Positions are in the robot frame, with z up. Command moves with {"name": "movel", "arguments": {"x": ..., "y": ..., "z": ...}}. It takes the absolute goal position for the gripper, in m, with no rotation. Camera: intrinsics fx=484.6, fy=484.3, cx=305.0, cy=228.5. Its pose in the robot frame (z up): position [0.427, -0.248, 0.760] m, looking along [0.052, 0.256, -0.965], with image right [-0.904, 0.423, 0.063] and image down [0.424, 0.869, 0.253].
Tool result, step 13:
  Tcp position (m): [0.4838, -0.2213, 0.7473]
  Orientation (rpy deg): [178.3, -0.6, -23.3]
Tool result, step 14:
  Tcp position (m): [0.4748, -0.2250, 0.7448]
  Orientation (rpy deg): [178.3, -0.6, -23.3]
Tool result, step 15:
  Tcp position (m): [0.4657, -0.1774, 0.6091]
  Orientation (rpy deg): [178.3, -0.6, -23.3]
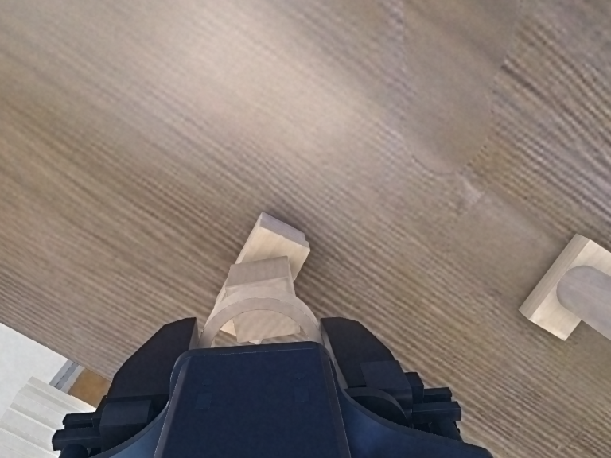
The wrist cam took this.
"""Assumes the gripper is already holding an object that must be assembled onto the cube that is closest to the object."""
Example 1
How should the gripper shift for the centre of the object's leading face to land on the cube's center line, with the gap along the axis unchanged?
{"name": "movel", "arguments": {"x": 0.4707, "y": -0.1695, "z": 0.6091}}

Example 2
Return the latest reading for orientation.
[178.3, -0.6, -23.3]
